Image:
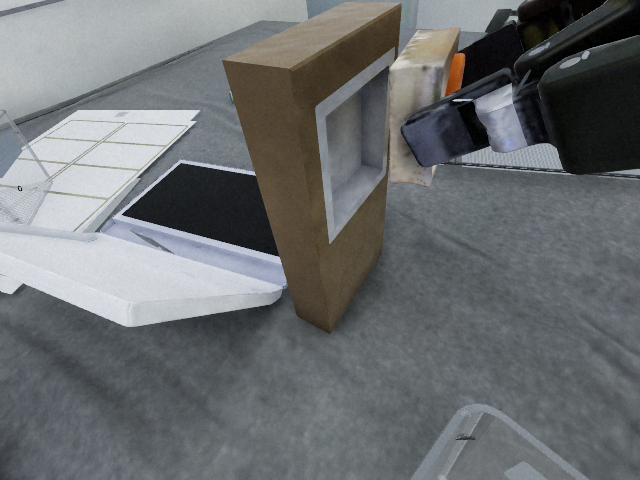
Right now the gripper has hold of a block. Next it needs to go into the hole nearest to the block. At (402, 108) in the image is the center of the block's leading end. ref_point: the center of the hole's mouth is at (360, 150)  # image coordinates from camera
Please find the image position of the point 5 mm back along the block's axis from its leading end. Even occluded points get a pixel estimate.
(413, 108)

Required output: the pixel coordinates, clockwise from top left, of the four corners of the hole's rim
(325, 116), (389, 64), (382, 170), (334, 229)

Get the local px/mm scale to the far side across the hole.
0.9

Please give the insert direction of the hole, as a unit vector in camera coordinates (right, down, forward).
[-0.84, -0.34, 0.43]

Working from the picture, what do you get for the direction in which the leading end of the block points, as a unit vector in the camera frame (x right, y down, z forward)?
[-0.90, -0.18, 0.39]

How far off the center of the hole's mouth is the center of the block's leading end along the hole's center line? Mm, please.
8.4 mm

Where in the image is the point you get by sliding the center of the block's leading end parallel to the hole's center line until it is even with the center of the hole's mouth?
(385, 105)

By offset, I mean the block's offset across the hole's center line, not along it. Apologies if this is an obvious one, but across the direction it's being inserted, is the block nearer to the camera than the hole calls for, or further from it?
further

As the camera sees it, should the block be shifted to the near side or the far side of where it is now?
the near side

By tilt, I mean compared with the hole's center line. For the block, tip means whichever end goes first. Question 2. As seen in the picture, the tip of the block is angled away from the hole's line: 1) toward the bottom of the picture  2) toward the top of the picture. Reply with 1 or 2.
1

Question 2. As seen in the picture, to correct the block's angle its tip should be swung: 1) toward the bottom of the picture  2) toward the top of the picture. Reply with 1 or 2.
2

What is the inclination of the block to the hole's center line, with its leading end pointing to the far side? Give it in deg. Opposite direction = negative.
-6

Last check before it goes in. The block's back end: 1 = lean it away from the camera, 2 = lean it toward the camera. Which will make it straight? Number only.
2

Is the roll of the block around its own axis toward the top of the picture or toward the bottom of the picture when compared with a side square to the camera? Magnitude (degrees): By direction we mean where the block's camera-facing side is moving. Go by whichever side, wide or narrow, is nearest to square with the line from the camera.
Down, 24°

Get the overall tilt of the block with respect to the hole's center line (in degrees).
10°
